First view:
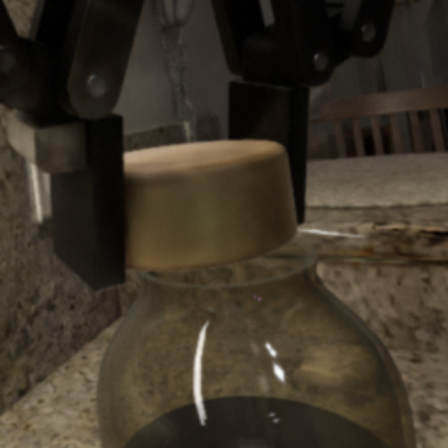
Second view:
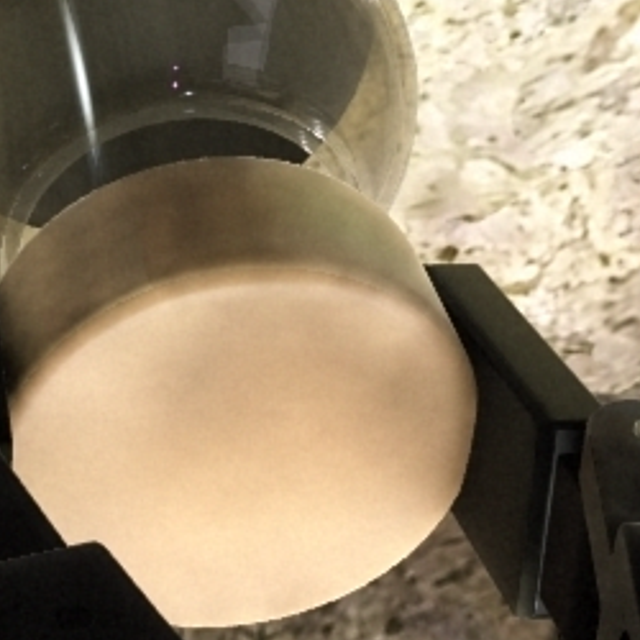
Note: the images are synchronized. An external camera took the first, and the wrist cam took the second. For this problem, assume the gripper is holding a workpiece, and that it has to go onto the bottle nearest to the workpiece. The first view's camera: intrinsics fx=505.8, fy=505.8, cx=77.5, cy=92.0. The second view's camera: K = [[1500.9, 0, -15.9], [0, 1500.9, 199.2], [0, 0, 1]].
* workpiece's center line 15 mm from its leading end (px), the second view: (226, 426)
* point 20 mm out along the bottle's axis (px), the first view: (209, 171)
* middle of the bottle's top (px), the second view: (184, 260)
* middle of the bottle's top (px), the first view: (221, 256)
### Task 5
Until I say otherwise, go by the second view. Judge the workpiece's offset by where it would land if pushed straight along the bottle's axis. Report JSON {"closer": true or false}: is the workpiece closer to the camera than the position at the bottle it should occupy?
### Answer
{"closer": false}
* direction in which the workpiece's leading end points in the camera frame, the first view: [0.13, 0.99, -0.03]
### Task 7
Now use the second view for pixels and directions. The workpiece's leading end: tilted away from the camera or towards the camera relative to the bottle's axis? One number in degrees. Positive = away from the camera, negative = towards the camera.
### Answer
1
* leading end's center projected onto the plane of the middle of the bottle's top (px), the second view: (197, 318)
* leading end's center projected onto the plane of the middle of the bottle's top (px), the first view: (192, 252)
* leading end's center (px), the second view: (201, 337)
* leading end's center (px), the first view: (190, 238)
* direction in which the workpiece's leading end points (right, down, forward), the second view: [-0.05, -0.55, 0.84]
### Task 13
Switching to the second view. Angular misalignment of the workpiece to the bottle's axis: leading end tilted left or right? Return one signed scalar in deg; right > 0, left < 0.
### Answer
-1
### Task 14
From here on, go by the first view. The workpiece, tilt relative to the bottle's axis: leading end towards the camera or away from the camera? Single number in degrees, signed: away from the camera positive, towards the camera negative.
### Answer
1
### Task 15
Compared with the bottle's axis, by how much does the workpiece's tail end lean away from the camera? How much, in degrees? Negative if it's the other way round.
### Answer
-1
